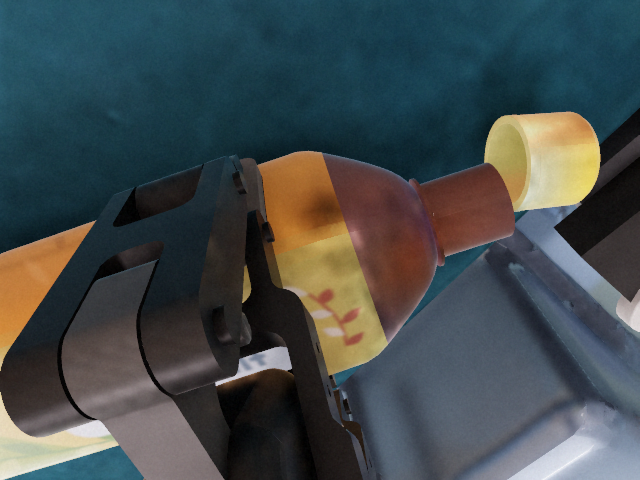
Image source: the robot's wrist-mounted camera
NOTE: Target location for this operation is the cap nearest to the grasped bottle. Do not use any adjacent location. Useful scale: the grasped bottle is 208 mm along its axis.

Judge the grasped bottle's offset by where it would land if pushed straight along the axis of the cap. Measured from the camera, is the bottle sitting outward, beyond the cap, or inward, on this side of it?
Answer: Inward
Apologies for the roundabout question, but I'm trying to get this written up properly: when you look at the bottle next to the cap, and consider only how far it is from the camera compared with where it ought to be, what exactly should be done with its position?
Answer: Move it farther from the camera
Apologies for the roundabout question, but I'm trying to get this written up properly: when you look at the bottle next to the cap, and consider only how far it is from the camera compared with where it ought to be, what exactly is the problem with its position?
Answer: It's too close to the camera
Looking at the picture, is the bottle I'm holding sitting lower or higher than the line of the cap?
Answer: lower
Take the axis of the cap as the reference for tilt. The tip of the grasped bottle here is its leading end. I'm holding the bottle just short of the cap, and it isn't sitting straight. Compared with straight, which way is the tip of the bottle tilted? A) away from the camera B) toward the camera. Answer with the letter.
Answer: B
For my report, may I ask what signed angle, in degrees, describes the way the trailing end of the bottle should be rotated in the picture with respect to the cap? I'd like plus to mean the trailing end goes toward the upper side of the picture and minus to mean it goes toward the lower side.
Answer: +13.4°
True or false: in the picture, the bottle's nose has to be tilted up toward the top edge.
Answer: False
